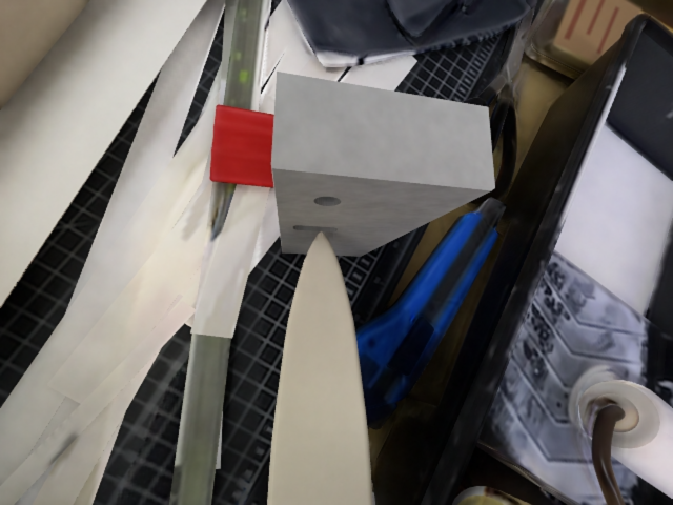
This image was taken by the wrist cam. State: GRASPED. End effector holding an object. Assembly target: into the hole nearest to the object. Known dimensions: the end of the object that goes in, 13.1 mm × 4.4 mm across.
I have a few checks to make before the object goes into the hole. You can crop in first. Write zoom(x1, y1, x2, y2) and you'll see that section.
zoom(240, 180, 440, 380)
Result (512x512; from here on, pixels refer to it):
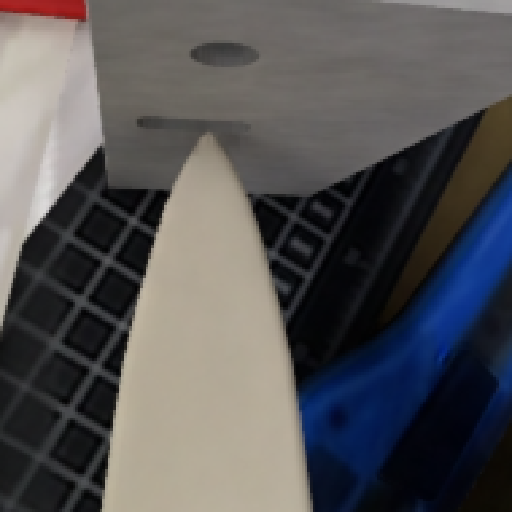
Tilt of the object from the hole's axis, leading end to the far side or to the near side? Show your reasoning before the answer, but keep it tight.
If it were straight, the object would be seen about 76° from end-on
It's seen about 63° from end-on
Its tail end leans 76 - 63 = 13° to the near side, so its leading end points to the far side
So: far side
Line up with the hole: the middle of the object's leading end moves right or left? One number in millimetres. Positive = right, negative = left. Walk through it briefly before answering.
Leading end at (209, 134), hole at (194, 125)
Gap along the axis ≈ 0.8 mm
Pushed straight in, it lands at (209, 128)
Its miss has a component of 15.3 px right
Scale that way ≈ 7.38 px/mm
Offset = 15.3 / 7.38 = 2.1 mm
So: -2.1
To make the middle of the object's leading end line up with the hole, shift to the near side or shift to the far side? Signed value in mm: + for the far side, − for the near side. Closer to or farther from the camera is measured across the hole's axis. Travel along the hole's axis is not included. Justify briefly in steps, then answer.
Leading end at (209, 134), hole at (194, 125)
Gap along the axis ≈ 0.8 mm
Pushed straight in, it lands at (209, 128)
Its miss has a component of 2.7 px to the far side
Scale that way ≈ 1.81 px/mm
Offset = 2.7 / 1.81 = 1.5 mm
So: -1.5
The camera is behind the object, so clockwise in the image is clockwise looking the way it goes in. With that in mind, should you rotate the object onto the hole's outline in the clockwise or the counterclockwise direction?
Rotate it in the clockwise direction.
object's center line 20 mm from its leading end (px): (208, 277)
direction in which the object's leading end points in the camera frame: [-0.02, -0.92, 0.38]
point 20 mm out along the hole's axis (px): (189, 275)
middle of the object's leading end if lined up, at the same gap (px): (193, 131)
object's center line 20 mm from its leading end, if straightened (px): (205, 281)
